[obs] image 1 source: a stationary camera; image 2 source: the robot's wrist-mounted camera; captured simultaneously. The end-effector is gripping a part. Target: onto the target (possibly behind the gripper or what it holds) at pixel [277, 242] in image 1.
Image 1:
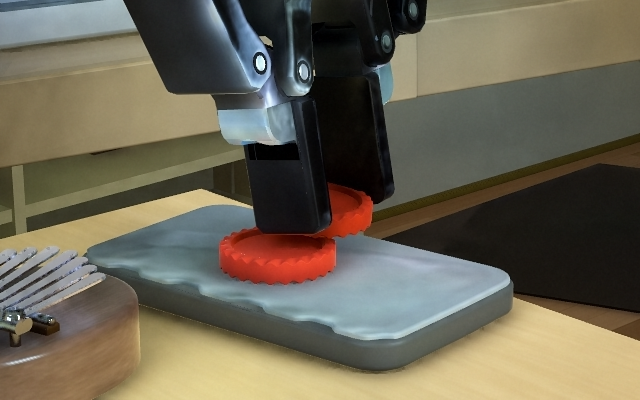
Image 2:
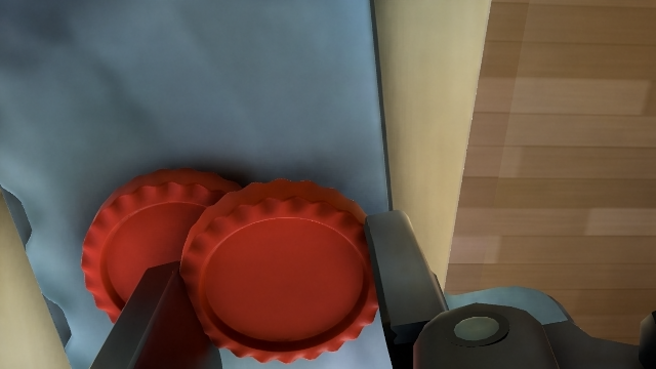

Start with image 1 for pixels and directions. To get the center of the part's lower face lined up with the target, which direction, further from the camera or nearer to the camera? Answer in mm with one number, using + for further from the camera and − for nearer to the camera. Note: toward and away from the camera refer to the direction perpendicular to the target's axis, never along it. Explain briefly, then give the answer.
Image 1: leading end at (314, 219), target at (277, 242)
Image 2: leading end at (283, 263), target at (181, 272)
Let g be the gap along the axis, d the offset away from image 1's camera, and s the offset to the right in image 1
s ≈ 10.3 mm
In image 1 it looks 6.5 mm out along the axis: 0.95 g + 0.32 d = 6.5
In image 2 it looks -4.5 mm out along the axis: 0.57 g - 0.73 d + 0.38 s = -4.5
Solving: g = 2.3 mm, d = 13.4 mm
Answer: -13.4

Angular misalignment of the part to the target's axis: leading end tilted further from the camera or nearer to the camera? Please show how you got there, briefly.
If it were straight, the part would be seen about 72° from end-on
It's seen about 70° from end-on
Its back end leans 72 - 70 = 2° nearer to the camera, so its leading end points further from the camera
Answer: further
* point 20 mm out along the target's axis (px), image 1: (276, 172)
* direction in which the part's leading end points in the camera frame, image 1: [-0.07, 0.94, 0.33]
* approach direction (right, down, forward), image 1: [0.00, 0.95, 0.30]
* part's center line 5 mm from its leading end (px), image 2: (284, 283)
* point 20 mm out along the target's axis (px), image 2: (161, 354)
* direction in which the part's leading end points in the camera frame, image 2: [-0.09, -0.50, 0.86]
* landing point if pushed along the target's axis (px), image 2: (283, 255)
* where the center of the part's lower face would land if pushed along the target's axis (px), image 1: (314, 226)
